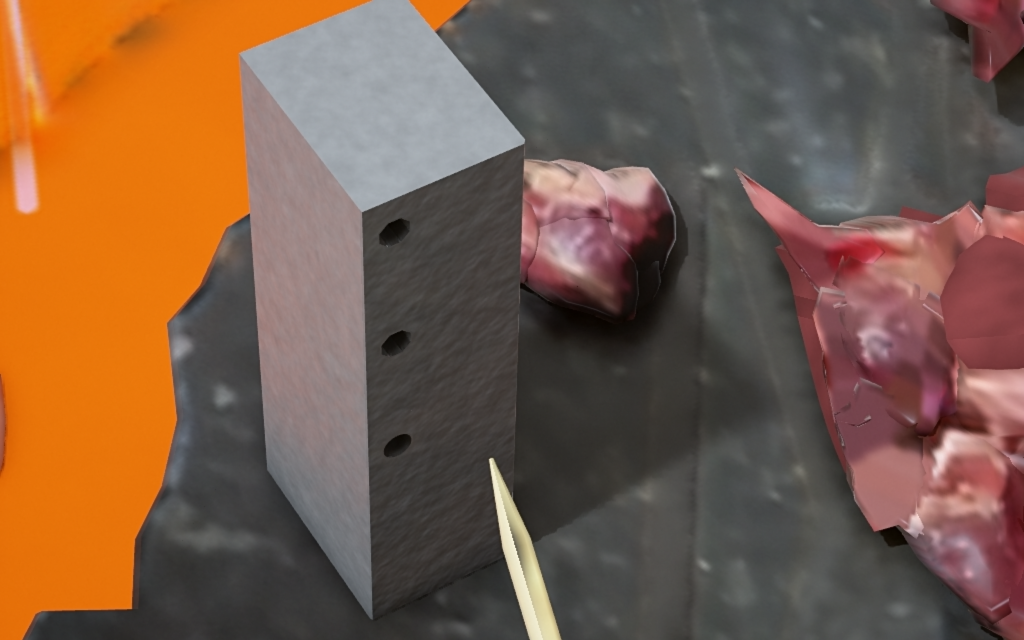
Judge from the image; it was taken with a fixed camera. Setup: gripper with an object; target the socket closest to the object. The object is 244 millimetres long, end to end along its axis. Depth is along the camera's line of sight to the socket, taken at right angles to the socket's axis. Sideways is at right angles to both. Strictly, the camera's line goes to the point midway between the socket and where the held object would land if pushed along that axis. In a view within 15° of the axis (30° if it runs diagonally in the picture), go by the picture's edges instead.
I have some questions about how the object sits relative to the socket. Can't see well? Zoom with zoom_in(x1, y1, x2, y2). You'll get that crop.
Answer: zoom_in(300, 300, 640, 640)
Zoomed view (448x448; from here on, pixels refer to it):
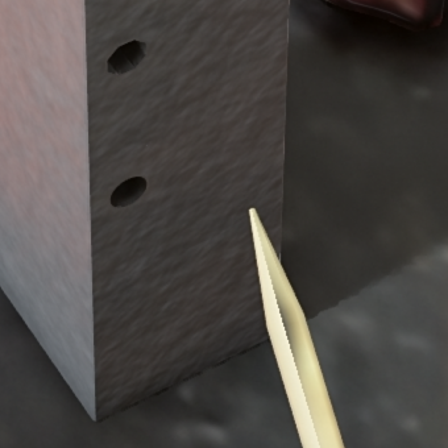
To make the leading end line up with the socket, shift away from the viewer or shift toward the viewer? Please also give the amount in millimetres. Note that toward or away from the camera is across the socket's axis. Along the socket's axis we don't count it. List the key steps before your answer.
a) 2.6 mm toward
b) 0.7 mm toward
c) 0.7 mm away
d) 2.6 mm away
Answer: Leading end at (252, 209), socket at (126, 57)
Gap along the axis ≈ 28.9 mm
Pushed straight in, it lands at (140, 61)
Its miss has a component of 11.2 px away from the viewer
Scale that way ≈ 4.26 px/mm
Offset = 11.2 / 4.26 = 2.6 mm
=> a
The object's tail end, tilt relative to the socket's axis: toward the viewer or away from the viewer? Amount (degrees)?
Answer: Away, 7 deg
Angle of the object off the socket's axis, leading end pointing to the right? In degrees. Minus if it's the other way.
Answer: +19
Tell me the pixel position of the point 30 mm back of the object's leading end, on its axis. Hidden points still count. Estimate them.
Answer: (315, 420)
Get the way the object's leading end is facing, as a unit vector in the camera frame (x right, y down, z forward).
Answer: [-0.27, -0.86, 0.44]
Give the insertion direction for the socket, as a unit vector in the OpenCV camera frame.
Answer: [-0.52, -0.66, 0.55]
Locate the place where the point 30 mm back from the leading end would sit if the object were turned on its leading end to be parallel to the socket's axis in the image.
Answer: (376, 374)
